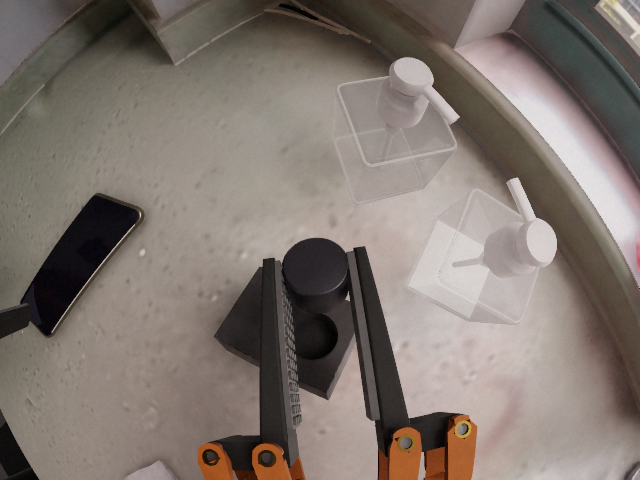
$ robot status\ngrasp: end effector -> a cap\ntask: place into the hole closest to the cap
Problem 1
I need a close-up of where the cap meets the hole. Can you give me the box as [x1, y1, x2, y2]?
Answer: [230, 240, 390, 400]
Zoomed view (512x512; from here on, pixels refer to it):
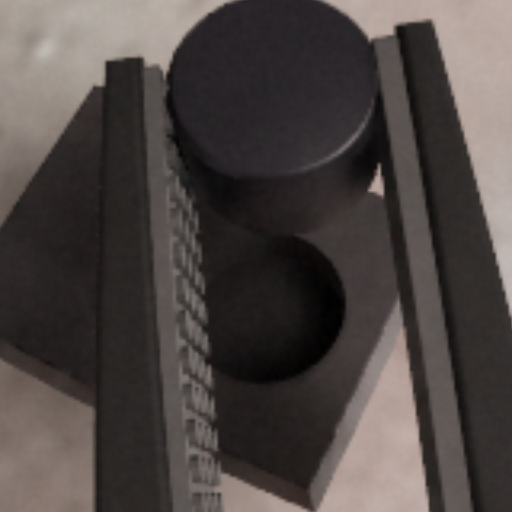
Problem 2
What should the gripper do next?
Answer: Swing the cap's back end 4° away from the camera, pivoting on its leading end. Move the cap 7.5 mm left and 7.7 mm toward the camera. Then slide it straight in.
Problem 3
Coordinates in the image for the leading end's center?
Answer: (283, 146)
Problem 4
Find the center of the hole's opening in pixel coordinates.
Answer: (262, 304)
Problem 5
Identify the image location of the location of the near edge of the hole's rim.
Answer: (277, 381)
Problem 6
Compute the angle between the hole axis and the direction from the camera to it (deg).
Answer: 21°
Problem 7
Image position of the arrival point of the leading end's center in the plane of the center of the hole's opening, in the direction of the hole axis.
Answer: (299, 253)
